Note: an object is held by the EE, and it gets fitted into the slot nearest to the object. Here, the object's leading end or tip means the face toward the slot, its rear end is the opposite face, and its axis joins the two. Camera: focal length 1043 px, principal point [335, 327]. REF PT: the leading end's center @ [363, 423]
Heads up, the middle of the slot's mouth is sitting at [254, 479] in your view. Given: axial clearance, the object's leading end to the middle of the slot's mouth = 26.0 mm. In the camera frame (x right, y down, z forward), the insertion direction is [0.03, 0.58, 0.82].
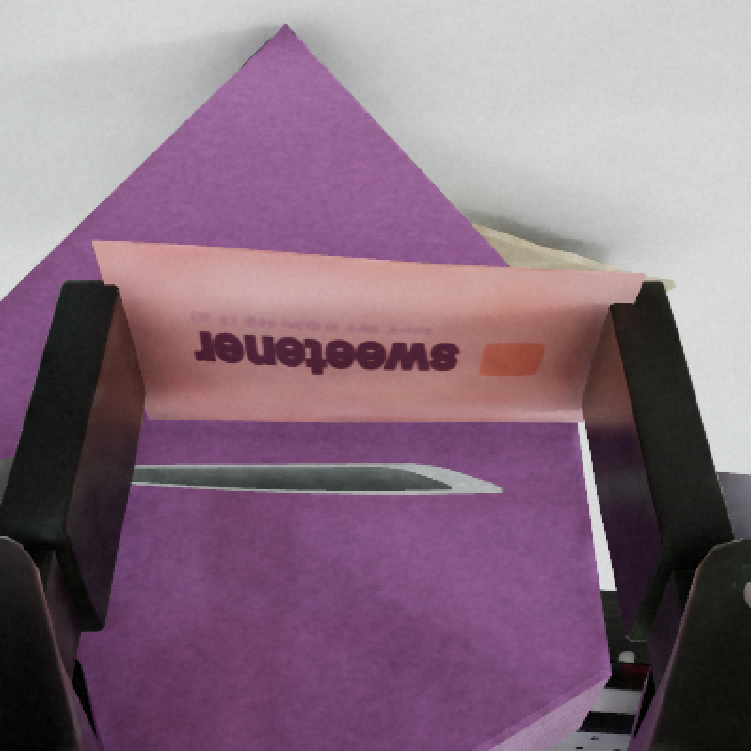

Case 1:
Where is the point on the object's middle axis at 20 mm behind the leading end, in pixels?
[364, 331]

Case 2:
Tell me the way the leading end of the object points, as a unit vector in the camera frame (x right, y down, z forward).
[0.01, 0.64, 0.77]

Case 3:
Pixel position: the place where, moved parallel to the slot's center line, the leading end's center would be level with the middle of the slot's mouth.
[364, 504]

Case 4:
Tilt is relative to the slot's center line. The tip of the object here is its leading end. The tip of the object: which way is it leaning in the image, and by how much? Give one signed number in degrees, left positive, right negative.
2°

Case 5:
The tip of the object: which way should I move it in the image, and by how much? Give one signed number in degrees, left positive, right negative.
-2°

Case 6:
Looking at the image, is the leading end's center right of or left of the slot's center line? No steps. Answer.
Right

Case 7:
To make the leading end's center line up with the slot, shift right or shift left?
Left

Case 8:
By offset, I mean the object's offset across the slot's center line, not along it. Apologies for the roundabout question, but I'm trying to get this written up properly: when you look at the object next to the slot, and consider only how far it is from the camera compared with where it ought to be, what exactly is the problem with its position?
It's too close to the camera
